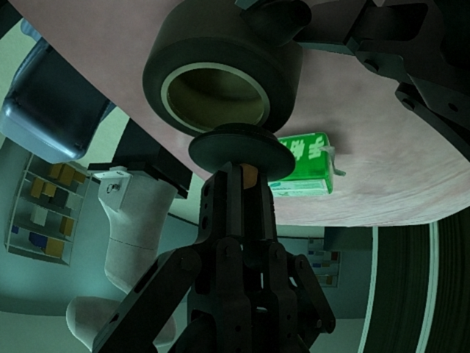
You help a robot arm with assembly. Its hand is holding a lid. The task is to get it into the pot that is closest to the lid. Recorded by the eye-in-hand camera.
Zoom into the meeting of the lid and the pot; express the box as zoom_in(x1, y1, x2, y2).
zoom_in(110, 10, 330, 230)
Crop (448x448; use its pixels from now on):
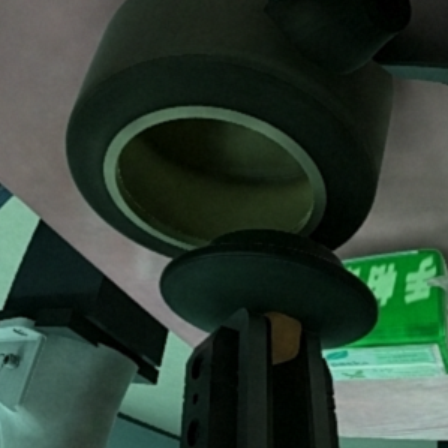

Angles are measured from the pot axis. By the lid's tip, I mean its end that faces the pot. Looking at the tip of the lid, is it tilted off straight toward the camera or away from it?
Toward

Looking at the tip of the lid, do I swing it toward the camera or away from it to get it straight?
Away

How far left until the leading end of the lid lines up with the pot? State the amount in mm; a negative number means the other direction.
20.7

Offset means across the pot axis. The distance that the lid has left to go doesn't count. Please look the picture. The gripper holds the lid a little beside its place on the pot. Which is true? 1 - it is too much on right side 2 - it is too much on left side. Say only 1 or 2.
1

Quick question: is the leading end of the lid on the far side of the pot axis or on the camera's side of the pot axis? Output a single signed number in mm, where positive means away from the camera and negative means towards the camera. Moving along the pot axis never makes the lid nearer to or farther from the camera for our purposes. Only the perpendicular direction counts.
15.9

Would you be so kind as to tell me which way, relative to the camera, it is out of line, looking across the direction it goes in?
Away from the camera

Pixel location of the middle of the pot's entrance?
(211, 196)

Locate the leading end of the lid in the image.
(273, 271)

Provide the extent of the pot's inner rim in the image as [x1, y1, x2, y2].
[114, 118, 312, 251]

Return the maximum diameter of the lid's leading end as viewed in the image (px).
146 px

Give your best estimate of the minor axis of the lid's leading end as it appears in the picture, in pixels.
73 px

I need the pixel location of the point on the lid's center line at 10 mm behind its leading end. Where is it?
(268, 302)

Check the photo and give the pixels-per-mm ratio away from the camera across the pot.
2.4

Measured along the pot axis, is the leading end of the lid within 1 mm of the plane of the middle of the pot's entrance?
no

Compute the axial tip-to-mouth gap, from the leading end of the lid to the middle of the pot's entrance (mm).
10.1 mm

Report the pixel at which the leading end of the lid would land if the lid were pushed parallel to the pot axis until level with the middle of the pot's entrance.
(277, 242)
